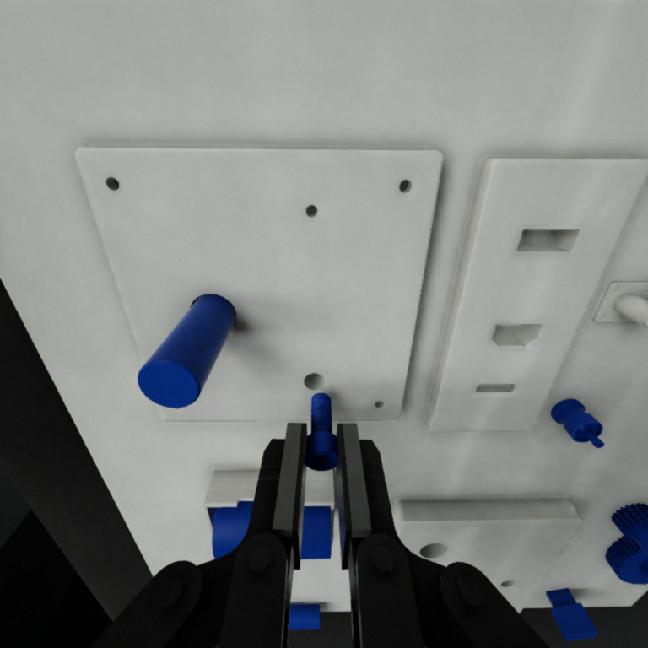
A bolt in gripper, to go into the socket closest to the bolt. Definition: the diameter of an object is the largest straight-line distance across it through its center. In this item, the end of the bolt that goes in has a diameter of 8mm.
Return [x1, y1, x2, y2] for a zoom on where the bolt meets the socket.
[250, 350, 400, 500]
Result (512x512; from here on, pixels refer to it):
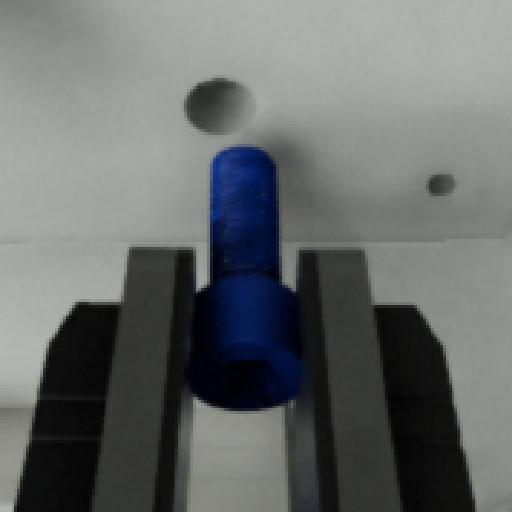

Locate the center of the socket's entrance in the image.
[221, 108]

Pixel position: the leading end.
[243, 166]

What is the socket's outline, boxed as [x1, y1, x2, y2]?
[185, 79, 256, 135]

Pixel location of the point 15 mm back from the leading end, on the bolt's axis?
[245, 269]

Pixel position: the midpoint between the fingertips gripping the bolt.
[245, 360]

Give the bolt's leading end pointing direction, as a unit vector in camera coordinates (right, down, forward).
[-0.02, -0.57, 0.82]

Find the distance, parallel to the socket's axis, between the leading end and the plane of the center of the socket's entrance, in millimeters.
5.7 mm

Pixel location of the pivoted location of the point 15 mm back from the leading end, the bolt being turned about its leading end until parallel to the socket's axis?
[245, 260]

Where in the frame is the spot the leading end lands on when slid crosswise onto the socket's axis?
[220, 138]

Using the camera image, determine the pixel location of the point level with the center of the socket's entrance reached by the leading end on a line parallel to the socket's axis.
[243, 135]

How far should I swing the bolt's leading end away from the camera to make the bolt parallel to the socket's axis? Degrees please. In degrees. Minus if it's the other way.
6.0

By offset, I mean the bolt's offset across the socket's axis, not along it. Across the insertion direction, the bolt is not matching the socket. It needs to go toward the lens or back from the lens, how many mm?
Toward the lens, 4.5 mm.

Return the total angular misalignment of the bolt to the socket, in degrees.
6.0

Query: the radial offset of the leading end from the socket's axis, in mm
5.3
